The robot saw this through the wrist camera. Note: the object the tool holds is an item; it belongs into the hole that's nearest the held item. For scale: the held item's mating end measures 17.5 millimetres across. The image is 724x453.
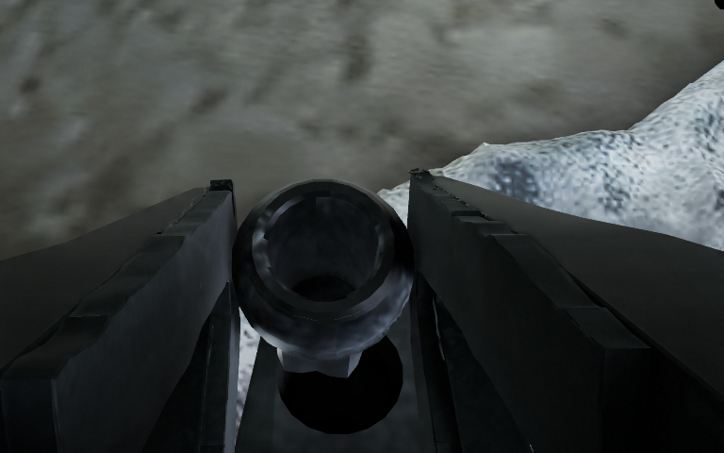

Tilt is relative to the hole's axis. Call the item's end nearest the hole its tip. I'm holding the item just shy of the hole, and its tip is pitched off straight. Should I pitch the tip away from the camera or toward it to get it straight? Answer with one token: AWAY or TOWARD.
TOWARD
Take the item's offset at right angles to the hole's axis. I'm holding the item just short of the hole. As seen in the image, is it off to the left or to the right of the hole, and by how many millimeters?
To the left, 2.6 mm
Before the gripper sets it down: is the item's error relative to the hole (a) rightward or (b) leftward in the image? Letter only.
b
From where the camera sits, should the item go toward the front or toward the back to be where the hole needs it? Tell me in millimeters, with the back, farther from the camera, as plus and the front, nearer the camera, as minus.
-4.7 mm
